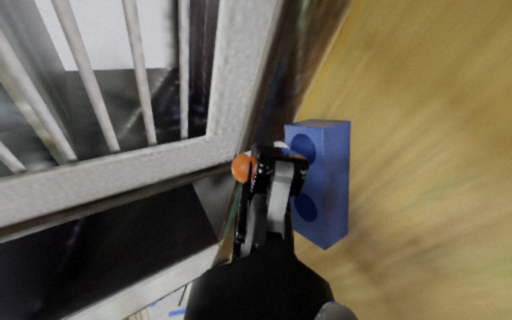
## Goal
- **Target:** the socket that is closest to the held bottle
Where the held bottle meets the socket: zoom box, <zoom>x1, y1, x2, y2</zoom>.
<zoom>230, 60, 350, 180</zoom>
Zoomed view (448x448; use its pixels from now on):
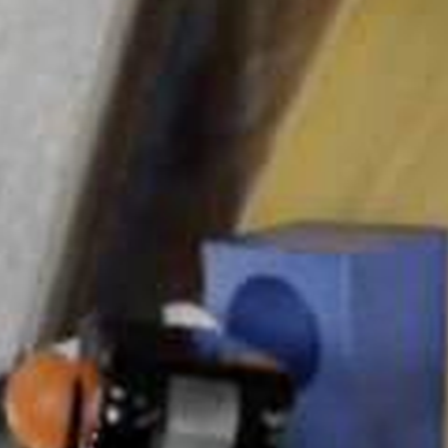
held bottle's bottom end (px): (192, 362)
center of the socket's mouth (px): (270, 337)
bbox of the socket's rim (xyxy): [226, 274, 320, 399]
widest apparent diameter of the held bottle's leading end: 120 px
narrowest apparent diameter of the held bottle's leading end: 78 px
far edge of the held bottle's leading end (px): (157, 373)
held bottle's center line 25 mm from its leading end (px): (125, 383)
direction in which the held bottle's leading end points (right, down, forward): [0.80, -0.24, 0.55]
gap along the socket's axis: 27.7 mm
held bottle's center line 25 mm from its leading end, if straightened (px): (122, 384)
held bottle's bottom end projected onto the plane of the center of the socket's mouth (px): (261, 339)
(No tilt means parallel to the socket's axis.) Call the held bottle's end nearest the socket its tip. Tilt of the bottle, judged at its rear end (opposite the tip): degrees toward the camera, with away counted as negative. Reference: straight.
3°
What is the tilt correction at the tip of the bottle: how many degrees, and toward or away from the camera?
3° toward the camera
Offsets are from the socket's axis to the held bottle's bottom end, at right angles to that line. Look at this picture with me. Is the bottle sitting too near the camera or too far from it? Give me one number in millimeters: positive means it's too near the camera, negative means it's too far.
-4.1 mm
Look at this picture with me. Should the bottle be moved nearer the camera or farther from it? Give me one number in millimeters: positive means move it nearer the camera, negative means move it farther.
+4.1 mm
